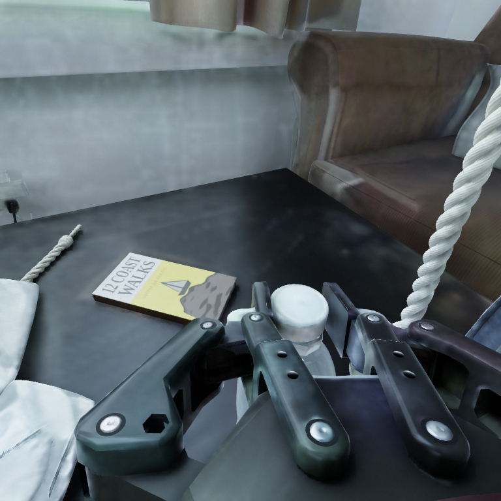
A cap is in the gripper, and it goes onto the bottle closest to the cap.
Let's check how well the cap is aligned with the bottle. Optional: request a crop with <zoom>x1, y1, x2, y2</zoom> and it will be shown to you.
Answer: <zoom>250, 280, 350, 380</zoom>
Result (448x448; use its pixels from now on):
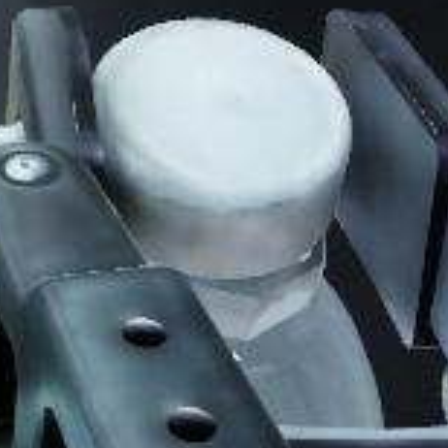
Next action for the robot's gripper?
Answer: Swing the cap's tail end 2° right, pivoting on its lower end. Move the cap 3 mm right. Then push it straight on.
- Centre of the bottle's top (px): (227, 208)
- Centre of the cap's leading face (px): (206, 175)
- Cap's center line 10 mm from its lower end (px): (216, 114)
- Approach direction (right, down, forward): [-0.06, 0.78, 0.62]
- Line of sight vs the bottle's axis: 39°
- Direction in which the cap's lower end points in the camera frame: [-0.03, 0.81, 0.59]
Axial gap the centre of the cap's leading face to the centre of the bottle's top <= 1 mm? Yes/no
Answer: No
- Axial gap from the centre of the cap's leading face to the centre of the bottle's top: 4 mm
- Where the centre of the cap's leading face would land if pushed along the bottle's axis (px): (201, 197)
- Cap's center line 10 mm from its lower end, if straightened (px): (220, 117)
